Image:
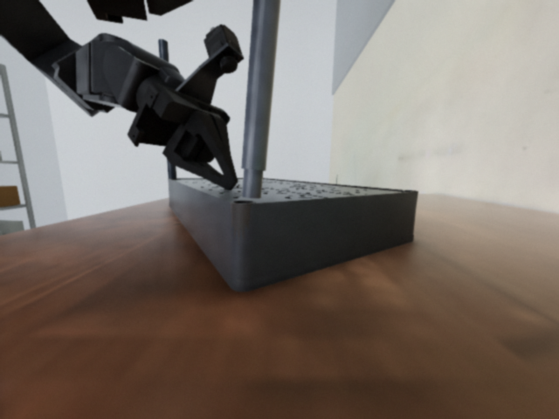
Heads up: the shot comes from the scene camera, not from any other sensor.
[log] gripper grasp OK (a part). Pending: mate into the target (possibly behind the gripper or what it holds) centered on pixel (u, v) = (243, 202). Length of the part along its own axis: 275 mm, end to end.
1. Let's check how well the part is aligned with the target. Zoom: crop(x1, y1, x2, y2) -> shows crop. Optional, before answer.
crop(200, 120, 300, 220)
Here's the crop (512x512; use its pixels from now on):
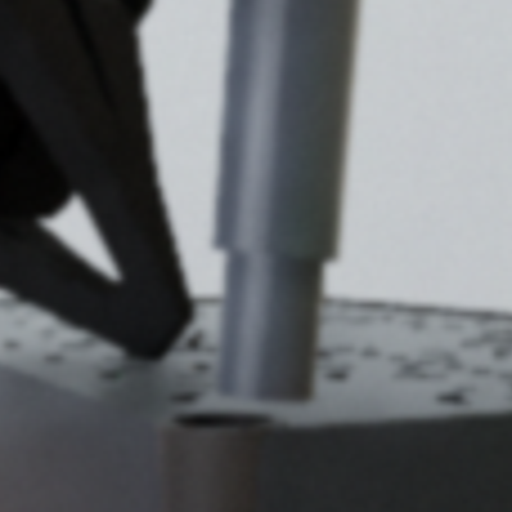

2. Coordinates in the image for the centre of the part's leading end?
(264, 395)

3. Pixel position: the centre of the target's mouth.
(223, 420)

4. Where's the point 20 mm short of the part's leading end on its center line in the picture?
(277, 239)

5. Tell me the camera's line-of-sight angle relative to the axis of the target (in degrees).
82

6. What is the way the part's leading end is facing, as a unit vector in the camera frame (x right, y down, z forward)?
[-0.10, 0.98, 0.15]

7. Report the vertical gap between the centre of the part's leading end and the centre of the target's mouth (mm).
3.0

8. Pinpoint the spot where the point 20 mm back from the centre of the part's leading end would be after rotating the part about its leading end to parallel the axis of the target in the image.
(263, 239)

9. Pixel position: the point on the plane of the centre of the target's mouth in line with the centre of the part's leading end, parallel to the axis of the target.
(264, 418)

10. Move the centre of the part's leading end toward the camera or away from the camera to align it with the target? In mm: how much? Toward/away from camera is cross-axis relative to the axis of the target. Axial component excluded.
Can't tell exactly from this view: probably between 15.0 mm toward and 1.0 mm away. I'd look again from closer, or from another side.

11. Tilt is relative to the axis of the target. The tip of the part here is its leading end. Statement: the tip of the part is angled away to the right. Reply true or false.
false

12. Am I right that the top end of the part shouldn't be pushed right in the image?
Yes

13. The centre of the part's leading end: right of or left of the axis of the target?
Right

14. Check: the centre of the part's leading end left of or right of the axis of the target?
Right
